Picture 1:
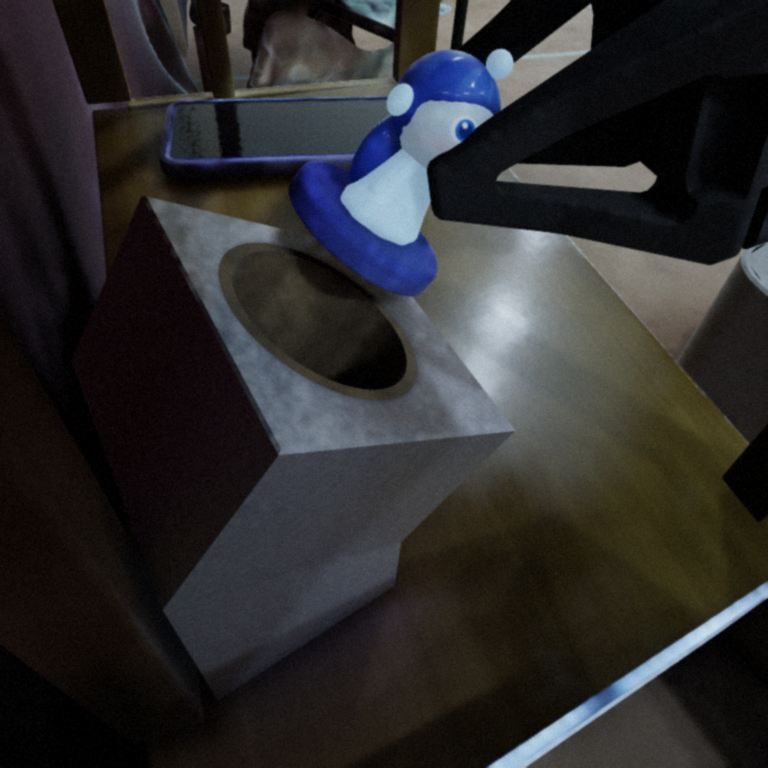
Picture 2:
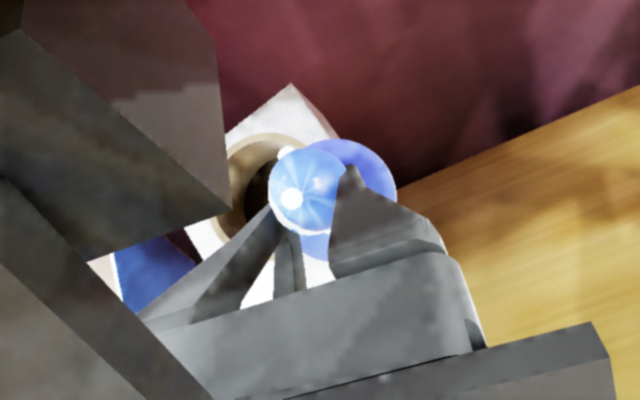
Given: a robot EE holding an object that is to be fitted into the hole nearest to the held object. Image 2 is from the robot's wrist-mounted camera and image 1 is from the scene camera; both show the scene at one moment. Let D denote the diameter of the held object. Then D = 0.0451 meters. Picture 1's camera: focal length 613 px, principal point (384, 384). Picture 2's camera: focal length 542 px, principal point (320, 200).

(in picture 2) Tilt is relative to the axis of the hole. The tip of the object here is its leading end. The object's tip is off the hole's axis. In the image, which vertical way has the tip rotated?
Up
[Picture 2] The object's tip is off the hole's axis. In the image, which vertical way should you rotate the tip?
Down
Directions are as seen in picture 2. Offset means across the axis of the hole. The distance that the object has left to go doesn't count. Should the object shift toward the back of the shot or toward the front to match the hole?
Toward the back
